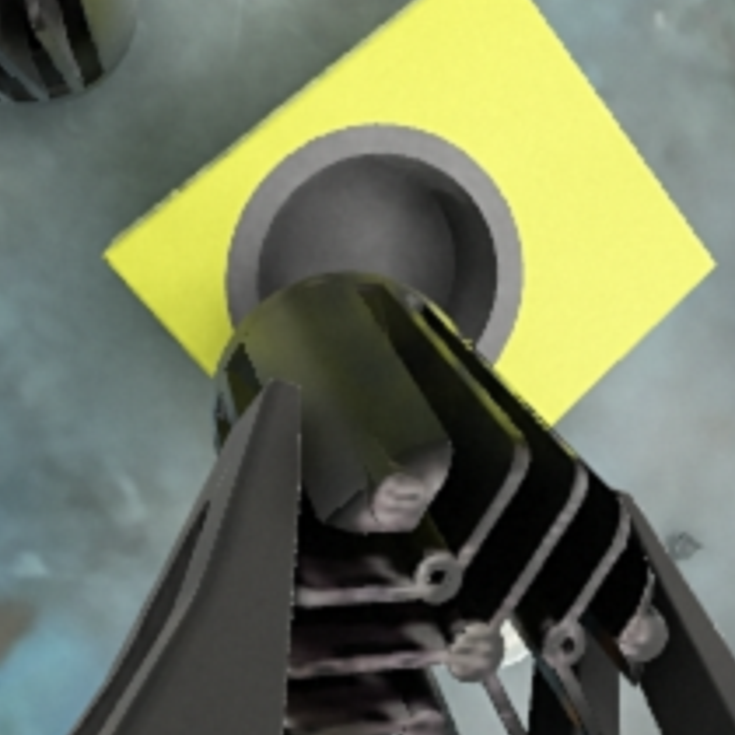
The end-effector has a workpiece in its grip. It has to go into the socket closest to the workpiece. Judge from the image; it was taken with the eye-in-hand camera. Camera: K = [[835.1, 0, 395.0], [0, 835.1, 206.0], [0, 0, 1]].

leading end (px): (343, 398)
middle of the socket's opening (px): (382, 278)
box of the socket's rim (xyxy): [256, 153, 497, 402]
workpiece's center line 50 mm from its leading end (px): (412, 531)
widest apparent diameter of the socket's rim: 250 px
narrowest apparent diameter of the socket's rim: 238 px
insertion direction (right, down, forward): [-0.28, -0.03, 0.96]
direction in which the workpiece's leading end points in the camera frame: [-0.24, -0.13, 0.96]
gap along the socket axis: 9 mm
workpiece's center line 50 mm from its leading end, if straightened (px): (426, 494)
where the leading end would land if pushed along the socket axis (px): (333, 387)
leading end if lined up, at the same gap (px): (394, 283)
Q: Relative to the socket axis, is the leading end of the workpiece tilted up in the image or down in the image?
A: up
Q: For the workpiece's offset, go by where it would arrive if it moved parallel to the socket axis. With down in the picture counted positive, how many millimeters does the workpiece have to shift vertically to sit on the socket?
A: -22 mm
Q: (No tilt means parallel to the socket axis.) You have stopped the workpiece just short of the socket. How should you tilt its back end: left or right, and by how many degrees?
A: Right, 2°
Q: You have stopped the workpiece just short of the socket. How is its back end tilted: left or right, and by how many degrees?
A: Left, 2°
